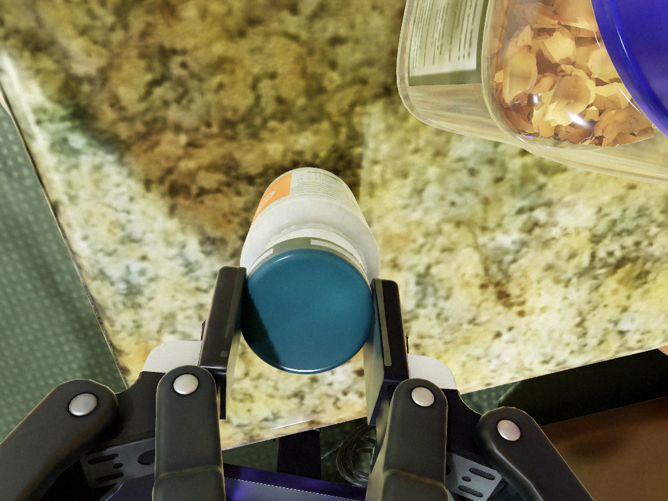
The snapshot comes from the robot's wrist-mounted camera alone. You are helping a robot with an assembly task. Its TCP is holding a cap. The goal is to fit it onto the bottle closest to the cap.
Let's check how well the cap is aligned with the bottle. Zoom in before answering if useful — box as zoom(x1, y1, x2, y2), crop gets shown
zoom(200, 180, 430, 410)
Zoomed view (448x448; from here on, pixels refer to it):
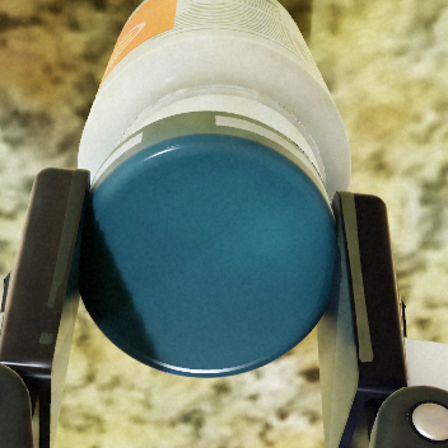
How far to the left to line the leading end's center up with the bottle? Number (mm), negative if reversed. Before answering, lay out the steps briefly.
Leading end at [207, 227], bottle at [217, 223]
Gap along the axis ≈ 2.7 mm
Pushed straight on, it lands at [207, 220]
Its miss has a component of 10.7 px to the left
Scale that way ≈ 6.27 px/mm
Offset = 10.7 / 6.27 = 1.7 mm
=> -1.7
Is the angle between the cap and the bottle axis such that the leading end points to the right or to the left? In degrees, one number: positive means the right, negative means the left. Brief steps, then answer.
Leading end at [207, 227]
10 mm back along its center line: [207, 254]
If it were straight, that would be at [207, 254]
The difference has a component of 0.0 px to the right
At about 6.8 px/mm, that's 0.0 / 6.8 = 0.0 mm
Its rear end leans asin(0.0 / 10) = 0° that way
=> 0
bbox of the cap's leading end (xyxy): [82, 109, 329, 336]
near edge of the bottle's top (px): [214, 113]
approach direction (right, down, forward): [-0.06, -0.31, 0.95]
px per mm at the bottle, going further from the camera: 5.8
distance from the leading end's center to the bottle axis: 1.8 mm
